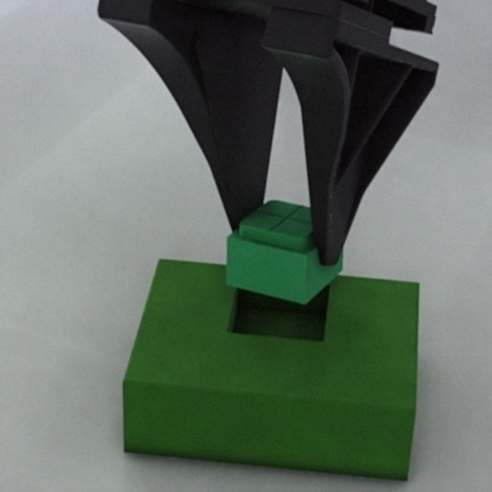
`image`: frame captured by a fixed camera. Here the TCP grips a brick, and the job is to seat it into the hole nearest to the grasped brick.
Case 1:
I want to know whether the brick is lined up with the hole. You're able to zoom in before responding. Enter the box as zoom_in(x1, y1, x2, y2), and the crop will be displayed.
zoom_in(200, 170, 390, 360)
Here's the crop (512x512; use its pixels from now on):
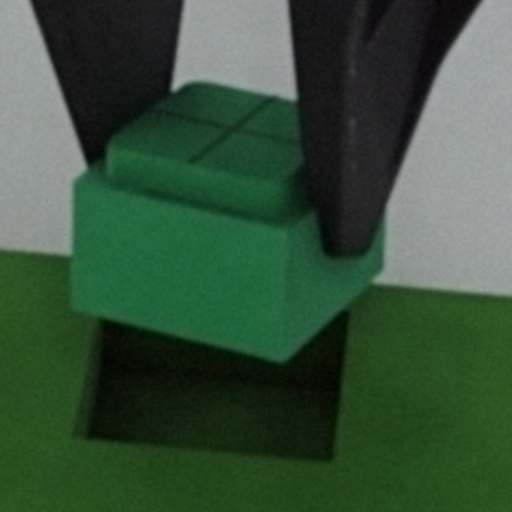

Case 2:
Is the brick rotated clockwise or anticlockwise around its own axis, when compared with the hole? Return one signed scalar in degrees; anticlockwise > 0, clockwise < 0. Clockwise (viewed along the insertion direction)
-22

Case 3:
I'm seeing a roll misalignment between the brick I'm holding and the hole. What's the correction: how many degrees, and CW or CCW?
22° CCW

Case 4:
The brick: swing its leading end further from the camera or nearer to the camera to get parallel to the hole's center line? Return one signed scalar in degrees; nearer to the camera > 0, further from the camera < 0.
-9

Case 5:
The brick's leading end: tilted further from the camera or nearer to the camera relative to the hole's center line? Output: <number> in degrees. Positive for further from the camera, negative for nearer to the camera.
-9

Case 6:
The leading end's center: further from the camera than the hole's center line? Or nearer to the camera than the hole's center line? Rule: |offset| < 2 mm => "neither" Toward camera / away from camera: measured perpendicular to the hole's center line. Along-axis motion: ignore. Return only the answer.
Further

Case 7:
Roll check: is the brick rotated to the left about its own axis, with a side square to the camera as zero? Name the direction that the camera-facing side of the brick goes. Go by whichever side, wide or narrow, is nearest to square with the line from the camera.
Yes

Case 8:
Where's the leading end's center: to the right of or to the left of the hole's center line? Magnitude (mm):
1.4 mm right

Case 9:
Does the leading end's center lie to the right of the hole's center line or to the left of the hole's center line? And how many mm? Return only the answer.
1.4 mm right

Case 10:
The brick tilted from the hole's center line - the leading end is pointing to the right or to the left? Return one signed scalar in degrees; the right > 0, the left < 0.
2

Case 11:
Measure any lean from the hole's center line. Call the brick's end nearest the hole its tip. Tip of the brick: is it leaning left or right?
Right.
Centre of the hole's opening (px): (214, 372)
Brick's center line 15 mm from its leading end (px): (232, 189)
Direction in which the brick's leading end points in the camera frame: [-0.01, 0.91, 0.43]
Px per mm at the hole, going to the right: 7.3
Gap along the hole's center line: 11.7 mm
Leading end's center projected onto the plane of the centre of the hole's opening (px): (225, 359)
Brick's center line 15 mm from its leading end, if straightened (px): (234, 198)
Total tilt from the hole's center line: 9 degrees
